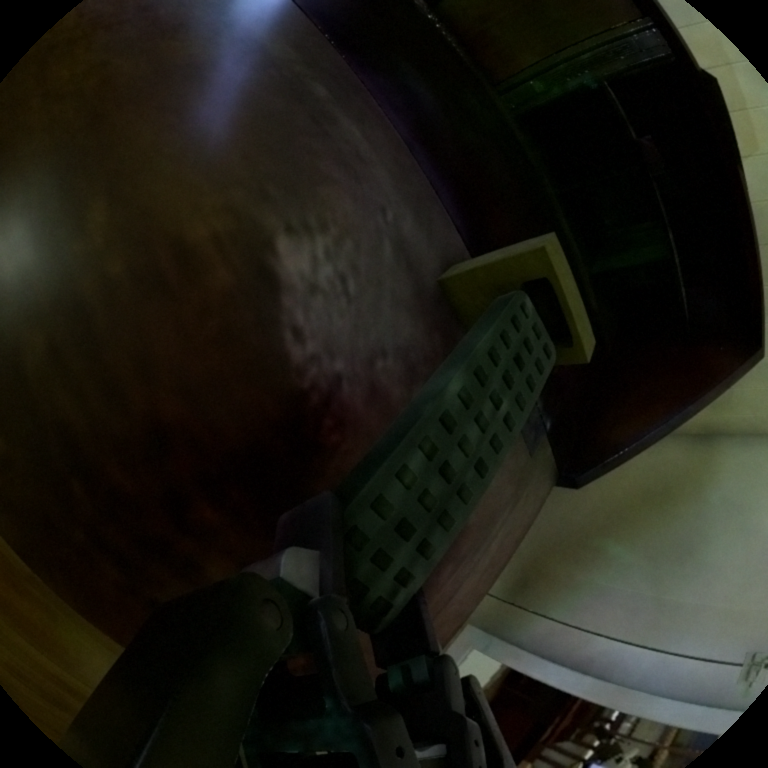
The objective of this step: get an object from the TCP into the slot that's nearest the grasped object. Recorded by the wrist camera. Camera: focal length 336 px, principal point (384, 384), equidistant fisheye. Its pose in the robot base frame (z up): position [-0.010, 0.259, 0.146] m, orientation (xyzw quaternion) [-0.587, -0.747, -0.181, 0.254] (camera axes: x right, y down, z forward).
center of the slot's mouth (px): (547, 315)
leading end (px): (529, 324)
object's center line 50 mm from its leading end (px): (492, 383)
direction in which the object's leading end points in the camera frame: [0.61, -0.65, 0.46]
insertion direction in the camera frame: [0.60, -0.65, 0.46]
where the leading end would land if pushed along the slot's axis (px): (536, 311)
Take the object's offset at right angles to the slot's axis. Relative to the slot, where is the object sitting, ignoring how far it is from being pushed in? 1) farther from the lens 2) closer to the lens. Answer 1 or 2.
1
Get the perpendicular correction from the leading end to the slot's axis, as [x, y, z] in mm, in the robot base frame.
[2.2, 3.1, 5.9]
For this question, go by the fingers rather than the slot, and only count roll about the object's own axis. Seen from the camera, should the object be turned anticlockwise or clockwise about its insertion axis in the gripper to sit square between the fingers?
Clockwise
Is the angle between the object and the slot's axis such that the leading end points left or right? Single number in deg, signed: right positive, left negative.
0
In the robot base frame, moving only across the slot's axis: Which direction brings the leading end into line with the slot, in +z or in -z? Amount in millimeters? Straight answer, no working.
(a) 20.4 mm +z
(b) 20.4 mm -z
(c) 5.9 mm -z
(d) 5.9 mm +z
d
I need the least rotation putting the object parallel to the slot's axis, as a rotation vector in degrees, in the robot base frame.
[0, 0, 0]
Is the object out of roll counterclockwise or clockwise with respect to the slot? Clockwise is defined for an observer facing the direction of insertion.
counterclockwise
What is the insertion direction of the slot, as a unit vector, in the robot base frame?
[-0.82, 0.58, 0.00]
